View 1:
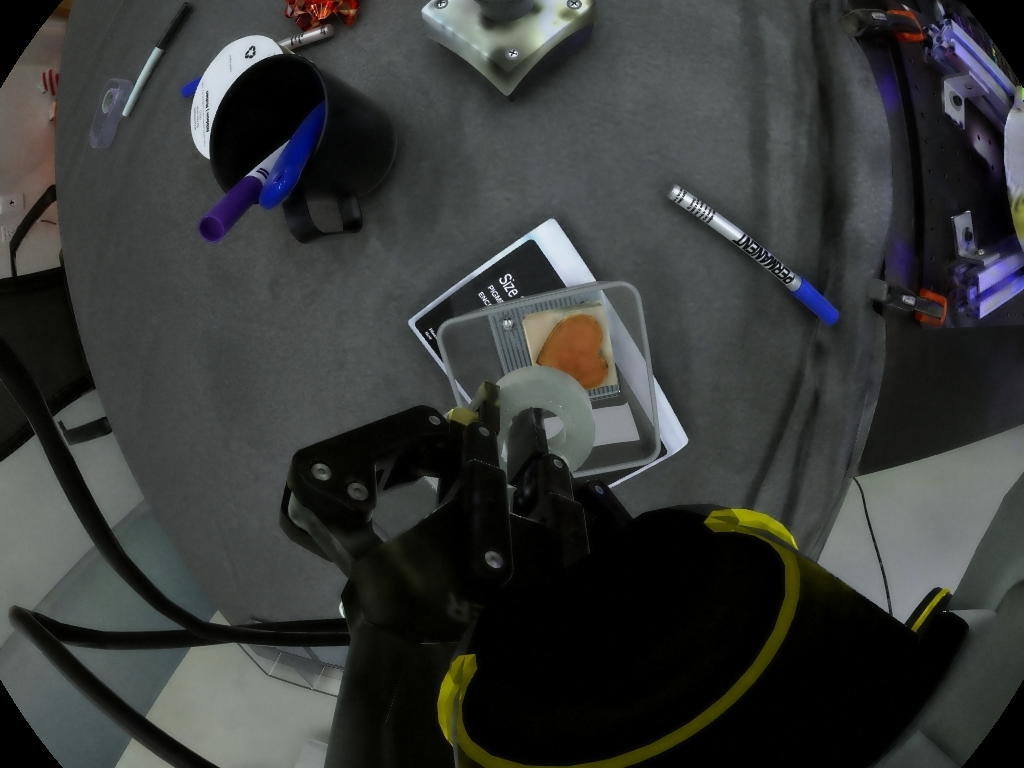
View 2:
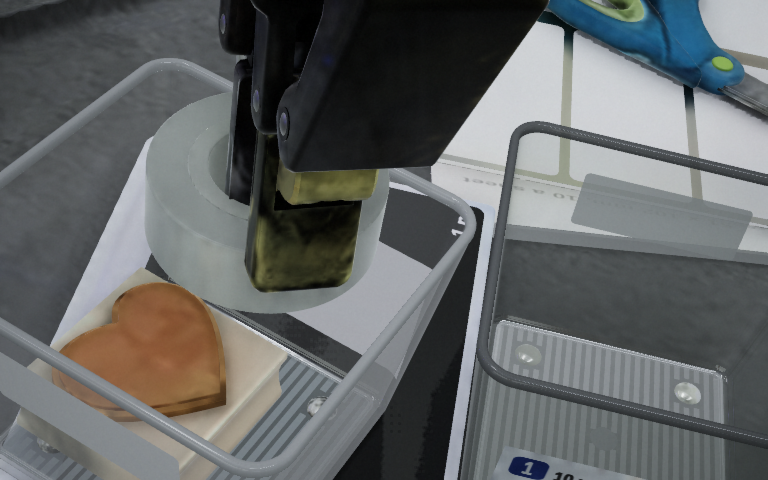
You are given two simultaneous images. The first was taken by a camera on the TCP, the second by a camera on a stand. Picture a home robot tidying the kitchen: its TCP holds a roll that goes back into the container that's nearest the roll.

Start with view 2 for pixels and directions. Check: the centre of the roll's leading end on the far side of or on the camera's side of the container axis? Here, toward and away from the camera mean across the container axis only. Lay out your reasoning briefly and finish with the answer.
View 2: leading end at x=262, y=226, container at x=208, y=232
View 1: leading end at x=538, y=416, container at x=554, y=397
Let g be the gap along the axis, d the offset away from view 2's camera, and s the offset to the right in view 2
s ≈ 12.2 mm
In view 2 it looks 2.6 mm out along the axis: 0.71 g + 0.71 d - 0.02 s = 2.6
In view 1 it looks -8.0 mm across the axis (right is positive): 0.69 d - 0.72 s = -8.0
Solving: g = 2.9 mm, d = 1.1 mm
Answer: Far side
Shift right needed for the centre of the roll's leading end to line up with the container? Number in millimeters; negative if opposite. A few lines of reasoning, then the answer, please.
Leading end at x=262, y=226, container at x=208, y=232
Gap along the axis ≈ 2.7 mm
Pushed straight in, it lands at x=261, y=234
Its miss has a component of 53.0 px right
Scale that way ≈ 4.33 px/mm
Offset = 53.0 / 4.33 = 12.2 mm
Answer: -12.2
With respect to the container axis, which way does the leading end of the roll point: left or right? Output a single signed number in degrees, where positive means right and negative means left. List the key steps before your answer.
Leading end at x=262, y=226
10 mm back along its center line: x=266, y=195
If it were straight, that would be at x=266, y=195
The difference has a component of 0.3 px left
At about 4.44 px/mm, that's 0.3 / 4.44 = 0.1 mm
Its tail end leans asin(0.1 / 10) = 1° that way, so its leading end points right
Answer: 1
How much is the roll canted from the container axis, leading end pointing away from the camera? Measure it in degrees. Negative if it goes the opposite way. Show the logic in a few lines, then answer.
If it were straight, the roll would be seen about 45° from end-on
It's seen about 45° from end-on
Its tail end leans 45 - 45 = 0°
Answer: 0
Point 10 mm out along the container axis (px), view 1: x=554, y=406
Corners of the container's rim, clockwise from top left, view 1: x=435, y=327, x=633, y=282, x=658, y=459, x=489, y=488
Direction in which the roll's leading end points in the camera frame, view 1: [0.10, -0.37, 0.92]
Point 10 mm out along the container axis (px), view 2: x=211, y=201
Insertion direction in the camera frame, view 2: [-0.16, 0.70, 0.70]
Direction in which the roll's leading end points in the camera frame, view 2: [-0.15, 0.70, 0.70]
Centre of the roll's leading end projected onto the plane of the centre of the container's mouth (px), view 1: x=538, y=414
